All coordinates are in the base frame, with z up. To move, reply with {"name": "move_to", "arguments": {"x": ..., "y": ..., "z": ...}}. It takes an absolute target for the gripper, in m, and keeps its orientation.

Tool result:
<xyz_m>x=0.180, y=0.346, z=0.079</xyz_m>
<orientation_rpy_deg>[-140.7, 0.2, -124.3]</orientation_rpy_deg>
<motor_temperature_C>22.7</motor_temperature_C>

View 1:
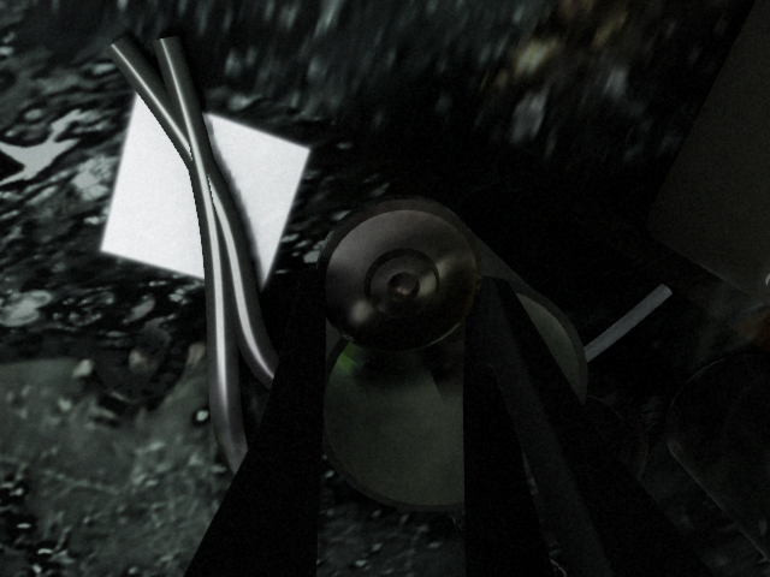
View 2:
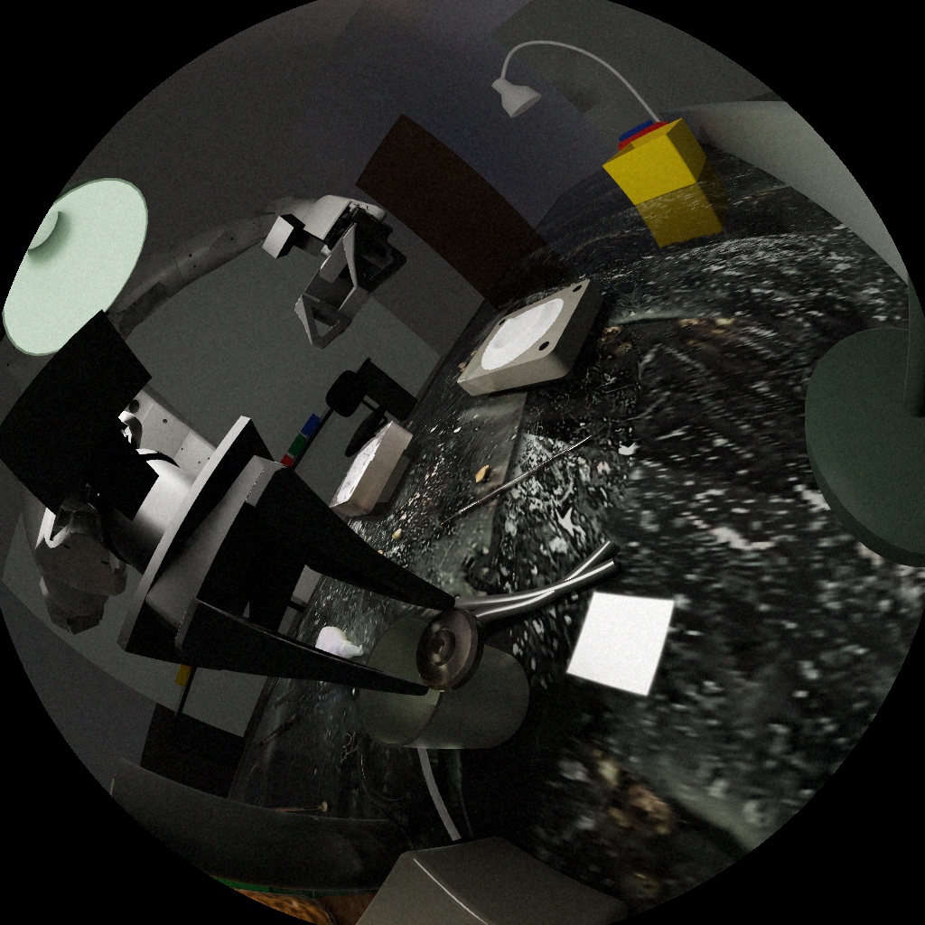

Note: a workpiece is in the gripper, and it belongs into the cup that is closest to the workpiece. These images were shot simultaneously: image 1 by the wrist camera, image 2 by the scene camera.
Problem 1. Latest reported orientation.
[-140.7, 0.2, -124.3]

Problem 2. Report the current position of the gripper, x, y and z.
x=0.180, y=0.346, z=0.079
